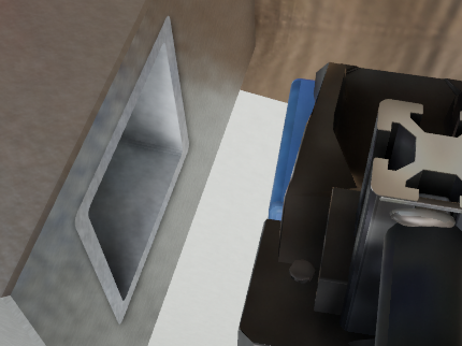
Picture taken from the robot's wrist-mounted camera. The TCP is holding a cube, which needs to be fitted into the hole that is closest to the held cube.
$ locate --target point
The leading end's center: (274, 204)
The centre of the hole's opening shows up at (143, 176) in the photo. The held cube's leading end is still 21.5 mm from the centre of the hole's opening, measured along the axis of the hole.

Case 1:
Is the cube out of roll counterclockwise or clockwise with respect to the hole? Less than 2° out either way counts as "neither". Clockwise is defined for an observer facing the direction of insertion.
Clockwise
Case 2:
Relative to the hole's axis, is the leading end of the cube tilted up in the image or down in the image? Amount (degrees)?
5° down
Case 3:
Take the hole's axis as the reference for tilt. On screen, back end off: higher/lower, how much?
Higher, 5°
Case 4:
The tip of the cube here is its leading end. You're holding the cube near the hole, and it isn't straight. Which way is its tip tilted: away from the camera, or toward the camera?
toward
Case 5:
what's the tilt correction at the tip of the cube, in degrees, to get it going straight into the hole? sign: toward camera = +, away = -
-5°
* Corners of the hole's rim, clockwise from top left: (164, 39), (183, 150), (123, 303), (86, 212)
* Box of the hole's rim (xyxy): [86, 39, 183, 303]
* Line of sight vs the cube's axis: 88°
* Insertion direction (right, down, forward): [-0.98, -0.22, 0.05]
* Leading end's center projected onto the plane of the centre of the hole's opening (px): (143, 175)
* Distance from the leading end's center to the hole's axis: 0.3 mm
